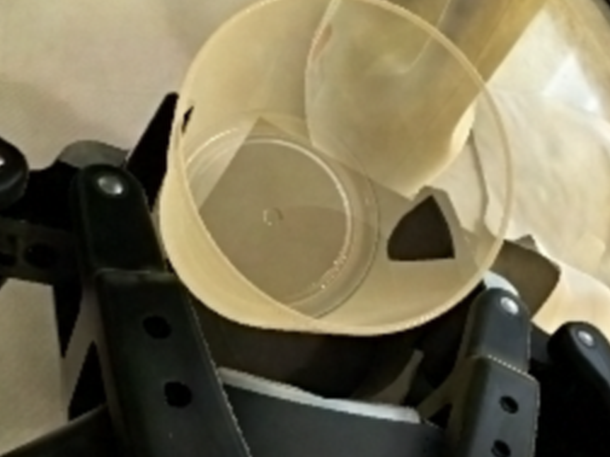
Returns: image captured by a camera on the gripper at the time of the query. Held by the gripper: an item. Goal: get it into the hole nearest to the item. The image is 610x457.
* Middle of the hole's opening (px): (325, 301)
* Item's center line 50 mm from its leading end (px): (344, 160)
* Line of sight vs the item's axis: 20°
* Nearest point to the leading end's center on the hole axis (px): (353, 281)
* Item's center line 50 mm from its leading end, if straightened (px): (348, 111)
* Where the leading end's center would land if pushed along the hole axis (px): (251, 243)

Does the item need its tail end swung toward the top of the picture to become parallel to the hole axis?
Yes

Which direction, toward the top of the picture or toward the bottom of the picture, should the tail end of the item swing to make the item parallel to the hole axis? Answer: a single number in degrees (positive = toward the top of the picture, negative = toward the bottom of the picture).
13

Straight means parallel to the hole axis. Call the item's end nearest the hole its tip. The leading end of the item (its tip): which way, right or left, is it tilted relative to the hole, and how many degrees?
Right, 2°

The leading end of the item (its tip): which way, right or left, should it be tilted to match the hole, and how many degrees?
Left, 2°

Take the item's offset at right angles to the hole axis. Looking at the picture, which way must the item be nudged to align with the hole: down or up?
Down

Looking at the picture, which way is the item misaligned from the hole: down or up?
Up
